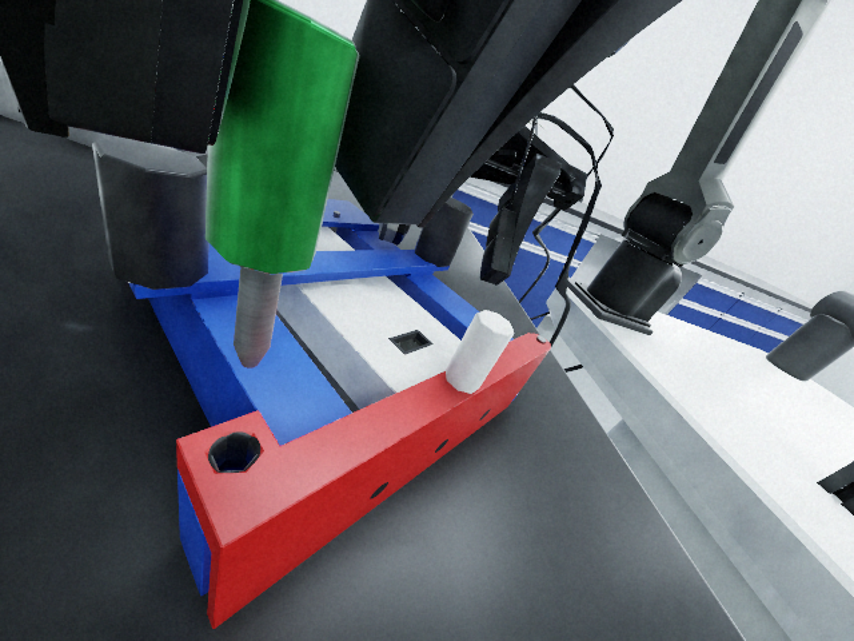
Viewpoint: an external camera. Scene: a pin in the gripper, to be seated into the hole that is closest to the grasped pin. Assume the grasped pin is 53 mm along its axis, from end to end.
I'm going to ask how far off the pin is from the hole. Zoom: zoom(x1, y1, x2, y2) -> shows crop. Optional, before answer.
zoom(0, 220, 350, 570)
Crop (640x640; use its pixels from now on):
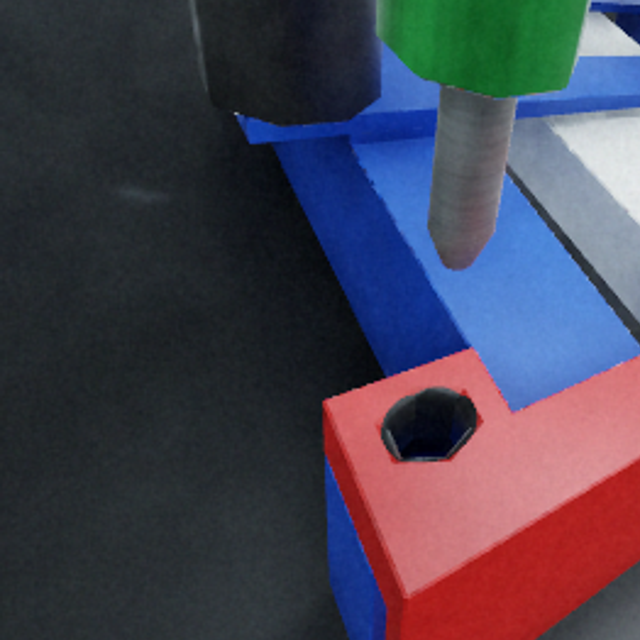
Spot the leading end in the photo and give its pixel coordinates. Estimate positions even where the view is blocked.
(457, 262)
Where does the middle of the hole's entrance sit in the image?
(431, 422)
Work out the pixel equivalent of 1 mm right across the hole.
10.2
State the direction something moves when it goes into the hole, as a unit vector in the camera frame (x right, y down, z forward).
[-0.36, 0.79, 0.50]
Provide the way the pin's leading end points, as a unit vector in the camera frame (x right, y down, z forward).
[-0.37, 0.78, 0.51]
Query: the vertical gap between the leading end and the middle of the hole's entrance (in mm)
19 mm
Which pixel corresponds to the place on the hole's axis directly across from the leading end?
(444, 303)
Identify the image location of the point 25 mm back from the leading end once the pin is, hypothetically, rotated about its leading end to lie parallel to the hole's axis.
(484, 44)
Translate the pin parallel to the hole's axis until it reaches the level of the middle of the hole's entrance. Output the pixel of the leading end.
(442, 379)
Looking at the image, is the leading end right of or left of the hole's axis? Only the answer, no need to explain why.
right
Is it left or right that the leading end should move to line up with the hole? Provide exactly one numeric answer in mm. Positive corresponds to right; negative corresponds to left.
-1
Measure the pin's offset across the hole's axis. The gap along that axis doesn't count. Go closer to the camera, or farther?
Closer.
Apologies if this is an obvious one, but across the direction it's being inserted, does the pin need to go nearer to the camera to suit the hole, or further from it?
nearer
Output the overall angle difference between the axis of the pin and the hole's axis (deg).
1°
